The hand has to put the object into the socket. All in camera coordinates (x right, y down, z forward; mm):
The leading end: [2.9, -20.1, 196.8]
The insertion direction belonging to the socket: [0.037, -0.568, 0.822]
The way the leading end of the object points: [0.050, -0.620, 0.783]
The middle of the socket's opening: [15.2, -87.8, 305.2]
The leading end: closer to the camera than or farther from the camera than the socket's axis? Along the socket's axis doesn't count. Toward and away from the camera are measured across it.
closer
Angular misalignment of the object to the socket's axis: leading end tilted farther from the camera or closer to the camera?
closer
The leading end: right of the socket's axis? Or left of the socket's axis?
left
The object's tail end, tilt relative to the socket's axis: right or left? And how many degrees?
1° left
